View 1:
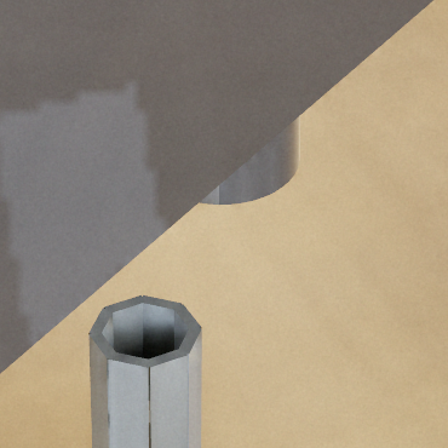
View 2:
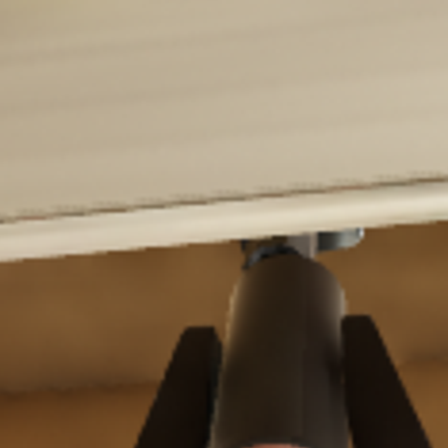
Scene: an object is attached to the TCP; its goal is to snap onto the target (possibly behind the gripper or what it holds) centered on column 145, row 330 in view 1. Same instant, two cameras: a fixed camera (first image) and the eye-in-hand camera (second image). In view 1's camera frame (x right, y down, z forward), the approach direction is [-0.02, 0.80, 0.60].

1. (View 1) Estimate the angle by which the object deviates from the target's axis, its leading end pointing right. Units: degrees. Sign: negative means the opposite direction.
1
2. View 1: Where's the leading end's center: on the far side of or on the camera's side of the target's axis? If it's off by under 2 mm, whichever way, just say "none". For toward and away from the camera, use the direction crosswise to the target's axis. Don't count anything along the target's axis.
none
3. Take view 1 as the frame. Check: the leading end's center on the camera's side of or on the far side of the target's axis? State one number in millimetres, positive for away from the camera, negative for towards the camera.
0
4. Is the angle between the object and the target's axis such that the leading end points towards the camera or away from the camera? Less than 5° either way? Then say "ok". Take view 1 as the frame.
ok
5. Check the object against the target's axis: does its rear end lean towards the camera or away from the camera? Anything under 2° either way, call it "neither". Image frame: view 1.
neither
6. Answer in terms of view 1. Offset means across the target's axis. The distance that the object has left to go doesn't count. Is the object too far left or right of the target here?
right
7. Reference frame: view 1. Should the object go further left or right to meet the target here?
left
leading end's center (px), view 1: (221, 156)
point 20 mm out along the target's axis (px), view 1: (143, 191)
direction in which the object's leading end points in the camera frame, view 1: [-0.01, 0.79, 0.62]
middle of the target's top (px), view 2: (278, 276)
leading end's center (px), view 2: (288, 305)
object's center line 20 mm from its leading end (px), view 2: (283, 381)
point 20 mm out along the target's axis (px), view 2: (271, 334)
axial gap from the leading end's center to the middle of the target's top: 25 mm
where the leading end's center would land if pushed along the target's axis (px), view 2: (294, 235)
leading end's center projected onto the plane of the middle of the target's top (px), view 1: (219, 332)
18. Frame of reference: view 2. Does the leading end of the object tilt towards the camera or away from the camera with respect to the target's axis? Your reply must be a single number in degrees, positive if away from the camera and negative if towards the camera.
-1
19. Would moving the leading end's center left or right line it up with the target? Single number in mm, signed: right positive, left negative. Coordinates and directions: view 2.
-2
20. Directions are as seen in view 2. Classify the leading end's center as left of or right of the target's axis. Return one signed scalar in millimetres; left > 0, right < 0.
-2
